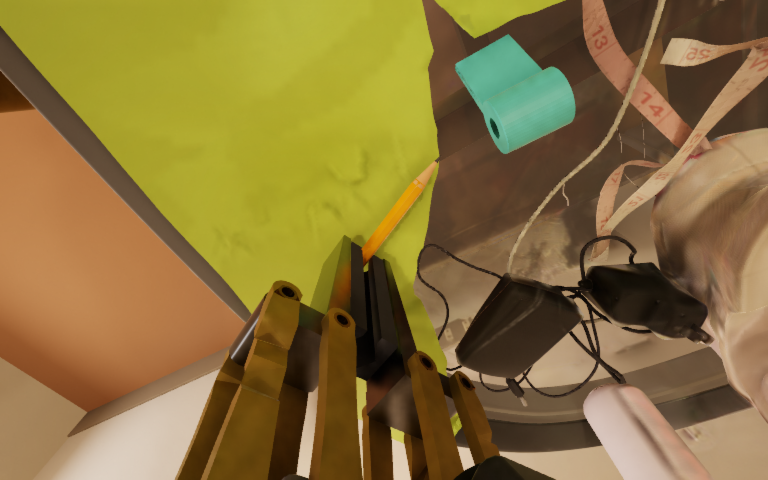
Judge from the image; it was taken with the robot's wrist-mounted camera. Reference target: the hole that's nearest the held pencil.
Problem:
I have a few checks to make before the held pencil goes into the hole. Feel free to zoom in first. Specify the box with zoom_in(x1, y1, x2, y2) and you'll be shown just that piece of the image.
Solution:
zoom_in(330, 50, 510, 230)
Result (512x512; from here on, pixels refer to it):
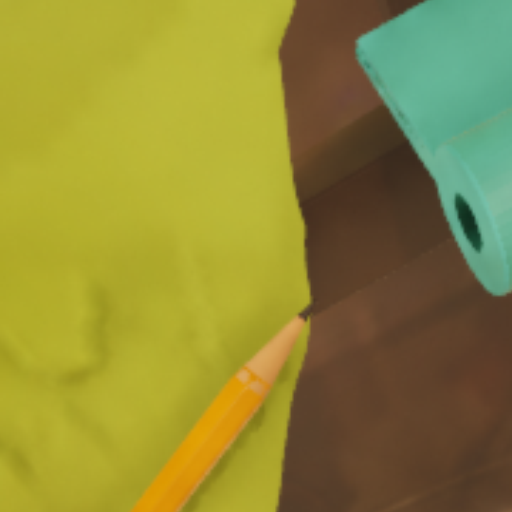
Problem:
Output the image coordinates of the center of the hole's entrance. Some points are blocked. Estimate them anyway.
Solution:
(468, 223)
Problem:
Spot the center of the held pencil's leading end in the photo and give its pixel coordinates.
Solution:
(315, 300)
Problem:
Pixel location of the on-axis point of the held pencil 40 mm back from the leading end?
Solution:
(176, 483)
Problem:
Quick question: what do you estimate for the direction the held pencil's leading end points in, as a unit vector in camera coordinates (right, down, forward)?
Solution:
[0.59, -0.76, -0.28]
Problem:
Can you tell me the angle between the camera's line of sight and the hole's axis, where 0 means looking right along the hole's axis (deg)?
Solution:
77 deg
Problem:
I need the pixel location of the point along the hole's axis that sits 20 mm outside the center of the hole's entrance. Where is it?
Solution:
(354, 280)
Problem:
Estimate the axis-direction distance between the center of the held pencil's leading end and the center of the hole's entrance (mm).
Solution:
27.1 mm
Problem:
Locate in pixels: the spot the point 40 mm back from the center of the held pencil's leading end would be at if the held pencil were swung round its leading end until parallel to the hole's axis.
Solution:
(109, 404)
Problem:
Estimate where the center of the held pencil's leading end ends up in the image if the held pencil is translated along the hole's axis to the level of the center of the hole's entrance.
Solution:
(468, 223)
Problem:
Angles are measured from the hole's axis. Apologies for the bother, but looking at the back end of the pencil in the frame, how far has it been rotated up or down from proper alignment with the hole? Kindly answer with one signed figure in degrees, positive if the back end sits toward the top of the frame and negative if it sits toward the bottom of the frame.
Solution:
-27°
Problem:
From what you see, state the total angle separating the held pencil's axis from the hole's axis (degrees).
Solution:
27 deg
